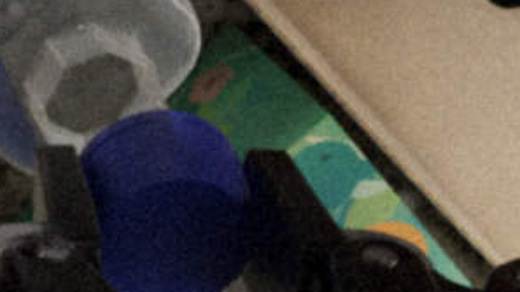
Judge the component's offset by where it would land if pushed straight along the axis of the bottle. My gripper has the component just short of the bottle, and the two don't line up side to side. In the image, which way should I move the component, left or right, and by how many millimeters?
Left, 5.7 mm
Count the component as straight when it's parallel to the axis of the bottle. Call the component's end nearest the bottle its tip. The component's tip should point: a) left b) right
a
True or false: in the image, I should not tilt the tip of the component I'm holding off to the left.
False
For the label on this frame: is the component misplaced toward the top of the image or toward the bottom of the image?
Bottom
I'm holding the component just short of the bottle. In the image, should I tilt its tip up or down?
Down
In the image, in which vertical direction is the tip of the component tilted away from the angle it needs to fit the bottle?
Up
